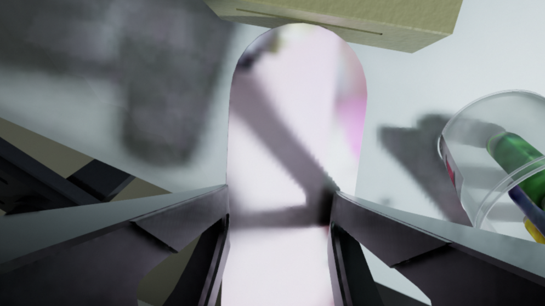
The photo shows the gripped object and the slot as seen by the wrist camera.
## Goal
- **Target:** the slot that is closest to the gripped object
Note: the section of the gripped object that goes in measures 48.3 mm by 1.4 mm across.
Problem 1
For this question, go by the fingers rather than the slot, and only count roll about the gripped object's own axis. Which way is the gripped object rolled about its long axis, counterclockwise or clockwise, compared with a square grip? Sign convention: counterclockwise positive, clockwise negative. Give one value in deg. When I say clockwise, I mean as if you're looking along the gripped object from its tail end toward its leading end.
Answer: -6

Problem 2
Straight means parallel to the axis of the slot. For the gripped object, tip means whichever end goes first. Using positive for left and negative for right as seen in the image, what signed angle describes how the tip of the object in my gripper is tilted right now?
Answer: 7°

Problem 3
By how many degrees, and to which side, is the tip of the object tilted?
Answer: 7° to the left

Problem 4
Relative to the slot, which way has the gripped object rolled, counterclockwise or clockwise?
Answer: clockwise
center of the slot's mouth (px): [306, 21]
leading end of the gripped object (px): [306, 23]
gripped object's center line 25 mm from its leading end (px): [300, 100]
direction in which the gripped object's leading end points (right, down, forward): [0.07, -0.98, -0.18]
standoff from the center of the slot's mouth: 0.6 mm
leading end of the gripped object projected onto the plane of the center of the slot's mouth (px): [307, 21]
